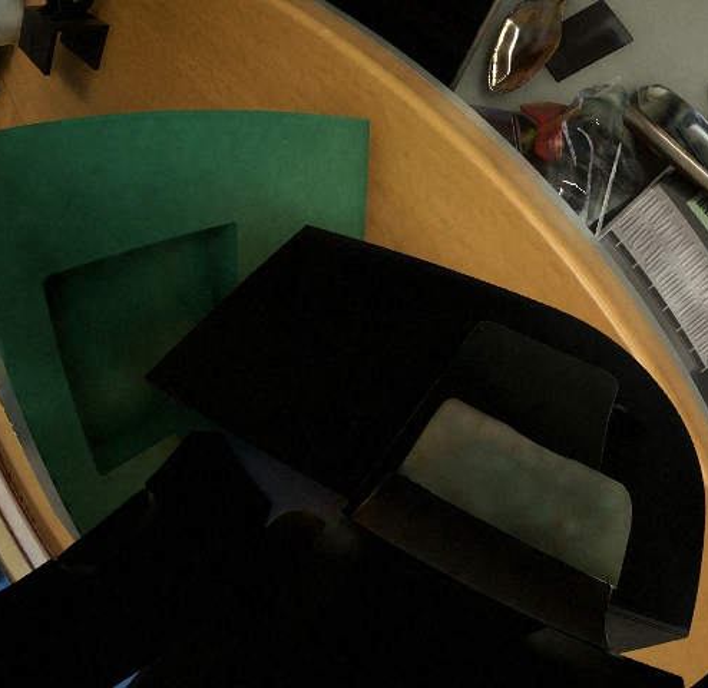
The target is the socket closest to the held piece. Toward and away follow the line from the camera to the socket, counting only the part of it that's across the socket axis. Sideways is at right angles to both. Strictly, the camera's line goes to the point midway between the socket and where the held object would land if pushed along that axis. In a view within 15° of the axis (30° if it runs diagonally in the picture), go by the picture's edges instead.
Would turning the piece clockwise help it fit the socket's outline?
Yes.

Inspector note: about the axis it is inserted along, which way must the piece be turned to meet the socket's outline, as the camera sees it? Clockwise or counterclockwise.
clockwise

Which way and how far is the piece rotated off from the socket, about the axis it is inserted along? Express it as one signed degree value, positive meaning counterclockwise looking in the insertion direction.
+18°

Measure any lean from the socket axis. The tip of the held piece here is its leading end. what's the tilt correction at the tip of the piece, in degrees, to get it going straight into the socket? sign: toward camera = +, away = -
-10°

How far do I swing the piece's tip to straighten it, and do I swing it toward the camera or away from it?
10°, away from the camera

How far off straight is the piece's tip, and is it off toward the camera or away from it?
10°, toward the camera

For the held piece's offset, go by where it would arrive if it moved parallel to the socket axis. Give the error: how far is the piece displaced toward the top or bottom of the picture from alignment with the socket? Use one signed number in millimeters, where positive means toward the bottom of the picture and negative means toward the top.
-4.3 mm

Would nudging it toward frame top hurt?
Yes

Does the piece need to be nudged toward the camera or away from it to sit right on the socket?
Toward it

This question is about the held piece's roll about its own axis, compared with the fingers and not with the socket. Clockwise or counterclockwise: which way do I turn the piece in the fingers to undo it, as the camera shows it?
clockwise

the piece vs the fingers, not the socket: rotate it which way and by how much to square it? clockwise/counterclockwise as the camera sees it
clockwise, 7°

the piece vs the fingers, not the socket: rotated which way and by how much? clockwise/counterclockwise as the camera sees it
counterclockwise, 7°
